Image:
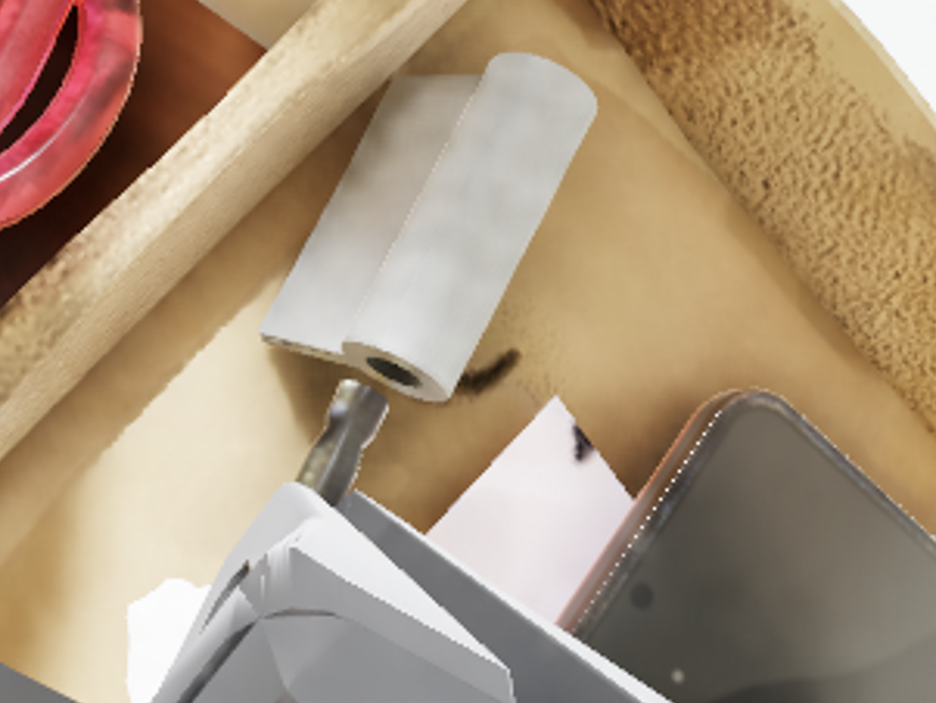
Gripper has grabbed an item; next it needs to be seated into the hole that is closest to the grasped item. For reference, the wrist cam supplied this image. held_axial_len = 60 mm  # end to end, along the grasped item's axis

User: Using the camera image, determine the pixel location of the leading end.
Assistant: x=367, y=388
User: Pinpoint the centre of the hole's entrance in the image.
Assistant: x=393, y=372
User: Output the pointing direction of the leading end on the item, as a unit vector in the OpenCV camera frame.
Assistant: [0.46, -0.87, 0.18]
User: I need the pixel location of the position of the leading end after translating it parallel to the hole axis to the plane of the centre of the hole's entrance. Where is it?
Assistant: x=378, y=368
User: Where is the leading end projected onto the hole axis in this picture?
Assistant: x=383, y=392
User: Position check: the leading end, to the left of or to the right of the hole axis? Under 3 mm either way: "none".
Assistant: none
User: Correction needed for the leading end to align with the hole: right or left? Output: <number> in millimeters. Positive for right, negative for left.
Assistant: +1.9
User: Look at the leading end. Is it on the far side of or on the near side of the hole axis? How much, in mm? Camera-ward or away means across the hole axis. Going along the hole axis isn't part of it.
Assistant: 1.9 mm to the far side
